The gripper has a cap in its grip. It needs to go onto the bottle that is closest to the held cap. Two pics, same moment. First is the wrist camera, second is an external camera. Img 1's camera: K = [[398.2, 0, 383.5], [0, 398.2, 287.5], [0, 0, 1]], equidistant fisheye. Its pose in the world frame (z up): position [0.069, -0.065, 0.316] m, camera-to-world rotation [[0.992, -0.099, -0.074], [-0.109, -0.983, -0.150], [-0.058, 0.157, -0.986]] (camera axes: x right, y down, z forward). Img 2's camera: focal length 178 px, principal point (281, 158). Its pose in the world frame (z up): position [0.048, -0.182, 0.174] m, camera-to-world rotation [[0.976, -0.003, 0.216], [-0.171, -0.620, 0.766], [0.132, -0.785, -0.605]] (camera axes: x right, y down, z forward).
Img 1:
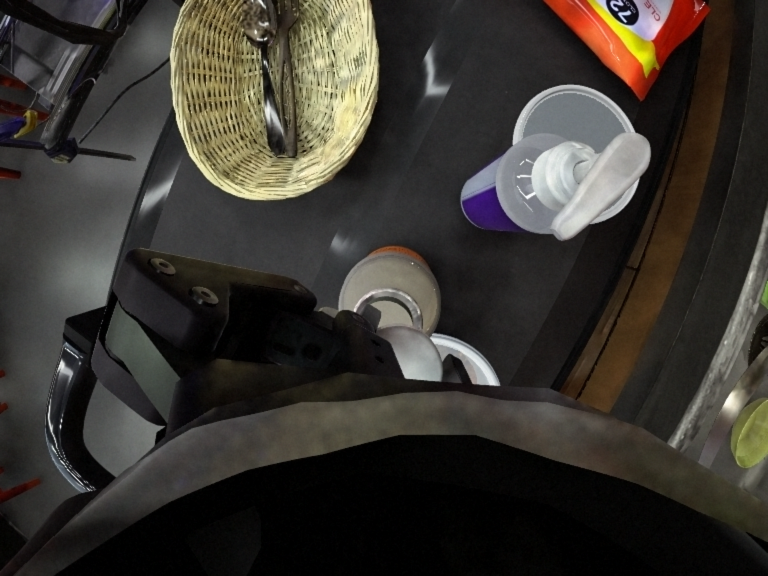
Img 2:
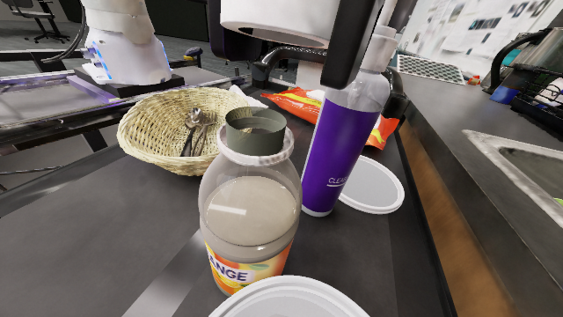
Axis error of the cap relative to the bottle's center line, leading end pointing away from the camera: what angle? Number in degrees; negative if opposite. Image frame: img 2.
-8

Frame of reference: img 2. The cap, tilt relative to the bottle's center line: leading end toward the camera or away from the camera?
toward

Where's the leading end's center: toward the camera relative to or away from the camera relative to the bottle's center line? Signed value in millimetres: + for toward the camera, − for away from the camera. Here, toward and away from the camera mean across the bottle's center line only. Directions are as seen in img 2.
7

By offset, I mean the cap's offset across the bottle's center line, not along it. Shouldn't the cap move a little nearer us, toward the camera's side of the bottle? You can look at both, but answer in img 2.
No
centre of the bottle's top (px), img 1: (387, 325)
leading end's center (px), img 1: (396, 368)
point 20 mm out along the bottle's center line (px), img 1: (384, 337)
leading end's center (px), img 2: (281, 38)
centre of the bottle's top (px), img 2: (257, 133)
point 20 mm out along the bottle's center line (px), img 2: (260, 88)
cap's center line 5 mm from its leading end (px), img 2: (284, 17)
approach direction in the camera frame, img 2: [-0.13, 0.78, 0.61]
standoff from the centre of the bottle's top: 37 mm
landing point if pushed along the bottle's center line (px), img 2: (270, 143)
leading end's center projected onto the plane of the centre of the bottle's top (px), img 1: (398, 340)

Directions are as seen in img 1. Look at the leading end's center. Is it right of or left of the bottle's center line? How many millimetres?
7 mm right

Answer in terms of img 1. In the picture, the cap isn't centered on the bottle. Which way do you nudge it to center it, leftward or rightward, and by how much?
Leftward, 7 mm
